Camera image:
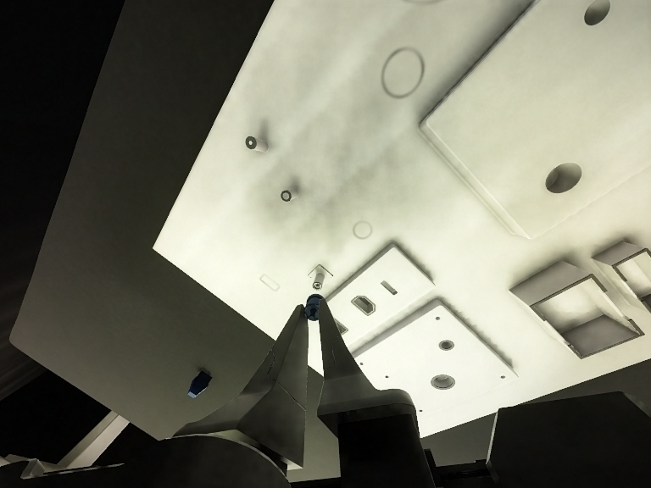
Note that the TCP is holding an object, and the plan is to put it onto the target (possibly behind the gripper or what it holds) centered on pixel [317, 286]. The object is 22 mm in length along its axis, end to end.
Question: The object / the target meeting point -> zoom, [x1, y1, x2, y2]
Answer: [280, 260, 380, 360]
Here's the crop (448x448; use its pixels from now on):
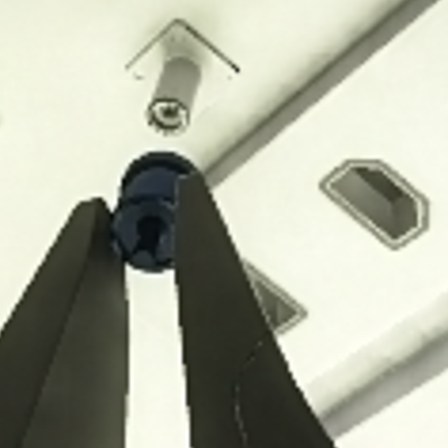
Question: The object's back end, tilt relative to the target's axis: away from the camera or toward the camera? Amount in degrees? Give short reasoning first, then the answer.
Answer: Leading end at (163, 188)
20 mm back along its center line: (145, 254)
If it were straight, that would be at (137, 276)
The difference has a component of 21.4 px toward the camera
At about 5.24 px/mm, that's 21.4 / 5.24 = 4.1 mm
Its back end leans asin(4.1 / 20) = 12° that way, so its leading end points away from the camera
So: 12 deg toward
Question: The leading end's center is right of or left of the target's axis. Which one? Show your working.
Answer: Leading end at (163, 188), target at (167, 118)
Gap along the axis ≈ 17.1 mm
Pushed straight on, it lands at (181, 129)
Its miss has a component of 16.3 px right
Scale that way ≈ 5.36 px/mm
Offset = 16.3 / 5.36 = 3.0 mm
So: right
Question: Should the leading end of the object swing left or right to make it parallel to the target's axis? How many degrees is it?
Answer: 0 deg
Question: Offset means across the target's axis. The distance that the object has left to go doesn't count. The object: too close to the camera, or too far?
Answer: Too far
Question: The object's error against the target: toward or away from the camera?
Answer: Away
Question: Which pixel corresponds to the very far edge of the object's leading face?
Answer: (152, 226)
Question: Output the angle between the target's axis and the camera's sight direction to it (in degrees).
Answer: 36
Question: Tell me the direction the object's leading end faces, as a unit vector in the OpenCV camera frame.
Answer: [0.09, -0.17, 0.98]
